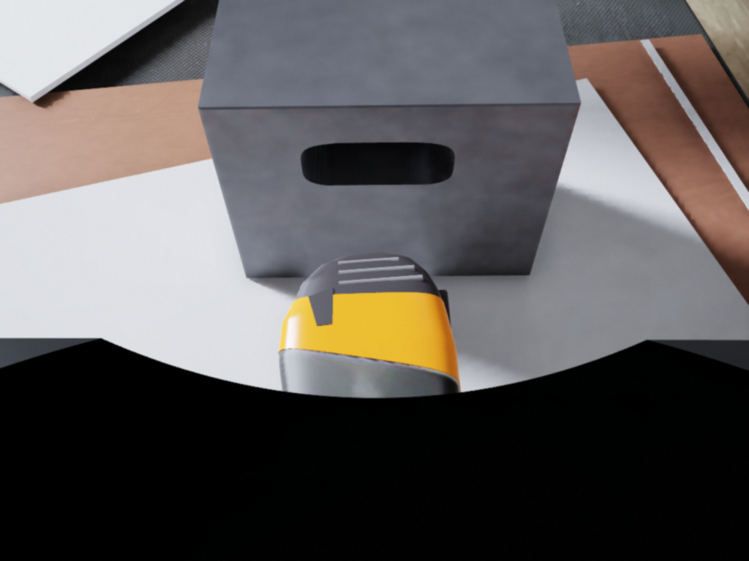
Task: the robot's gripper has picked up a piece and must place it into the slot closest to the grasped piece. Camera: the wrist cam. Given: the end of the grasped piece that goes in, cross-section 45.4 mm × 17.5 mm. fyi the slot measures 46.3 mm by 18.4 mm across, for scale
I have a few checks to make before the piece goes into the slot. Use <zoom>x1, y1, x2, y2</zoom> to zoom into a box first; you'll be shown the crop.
<zoom>210, 50, 540, 380</zoom>
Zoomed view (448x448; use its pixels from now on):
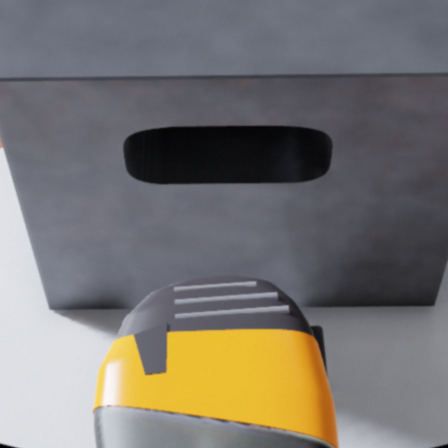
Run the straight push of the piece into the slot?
Not yet. Twist the piece 8° clockwise, as seen from its tail end. Move the piece 3 mm right and 4 mm closer to the camera. Then guide it straight in.
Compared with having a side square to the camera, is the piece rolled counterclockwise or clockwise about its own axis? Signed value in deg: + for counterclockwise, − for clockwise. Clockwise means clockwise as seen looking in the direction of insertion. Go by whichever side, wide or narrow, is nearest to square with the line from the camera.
9
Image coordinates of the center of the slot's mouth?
[227, 155]
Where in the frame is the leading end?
[213, 293]
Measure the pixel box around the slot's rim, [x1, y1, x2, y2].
[123, 125, 332, 184]
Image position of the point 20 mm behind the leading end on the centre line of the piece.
[214, 376]
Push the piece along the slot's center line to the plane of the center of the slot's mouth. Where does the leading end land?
[214, 167]
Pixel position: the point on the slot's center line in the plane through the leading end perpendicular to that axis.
[229, 282]
